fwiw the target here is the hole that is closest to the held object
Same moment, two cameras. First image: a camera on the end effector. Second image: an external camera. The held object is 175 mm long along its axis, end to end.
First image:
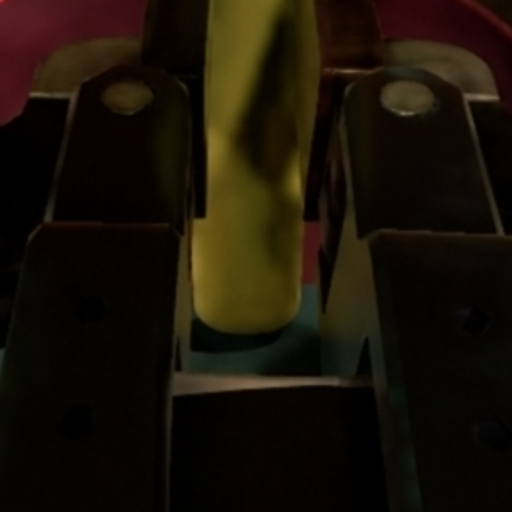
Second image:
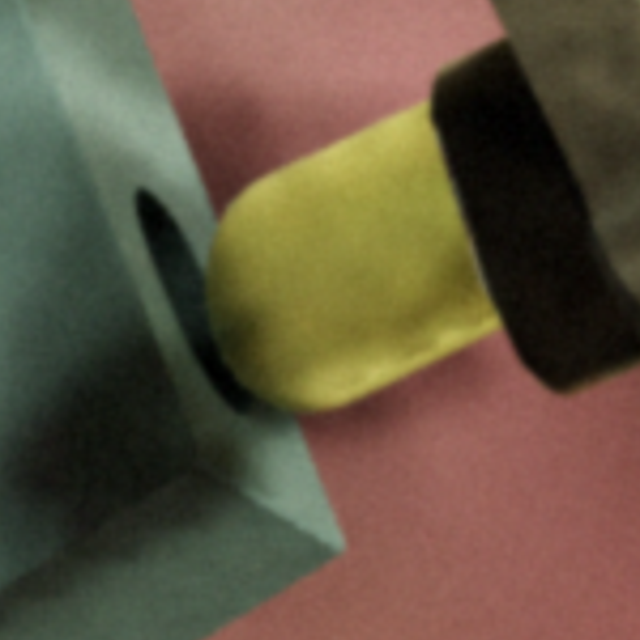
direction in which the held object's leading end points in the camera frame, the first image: [0.05, 0.70, 0.72]
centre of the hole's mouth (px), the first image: [228, 332]
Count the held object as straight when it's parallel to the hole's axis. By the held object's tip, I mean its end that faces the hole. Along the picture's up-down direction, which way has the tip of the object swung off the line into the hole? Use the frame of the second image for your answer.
Upward
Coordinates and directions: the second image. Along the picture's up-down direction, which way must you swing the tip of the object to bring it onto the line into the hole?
Downward
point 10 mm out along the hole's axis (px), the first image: [222, 300]
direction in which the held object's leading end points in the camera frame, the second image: [-0.84, 0.40, 0.37]
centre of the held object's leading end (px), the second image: [214, 333]
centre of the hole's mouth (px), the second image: [192, 300]
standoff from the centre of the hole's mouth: 1 mm
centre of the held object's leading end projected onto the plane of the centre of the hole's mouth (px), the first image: [246, 331]
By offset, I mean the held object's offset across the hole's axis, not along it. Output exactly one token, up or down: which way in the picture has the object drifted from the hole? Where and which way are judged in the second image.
down
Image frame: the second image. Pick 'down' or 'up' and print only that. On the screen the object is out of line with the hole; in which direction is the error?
down
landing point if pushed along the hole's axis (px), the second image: [207, 338]
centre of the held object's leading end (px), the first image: [245, 329]
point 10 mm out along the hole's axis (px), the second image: [297, 233]
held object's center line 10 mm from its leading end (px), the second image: [327, 279]
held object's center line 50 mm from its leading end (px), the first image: [250, 120]
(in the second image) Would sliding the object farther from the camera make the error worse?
No
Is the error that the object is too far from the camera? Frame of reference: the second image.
No
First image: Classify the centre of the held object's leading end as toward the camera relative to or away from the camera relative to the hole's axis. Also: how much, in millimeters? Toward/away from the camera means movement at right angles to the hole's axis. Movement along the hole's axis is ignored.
0 mm
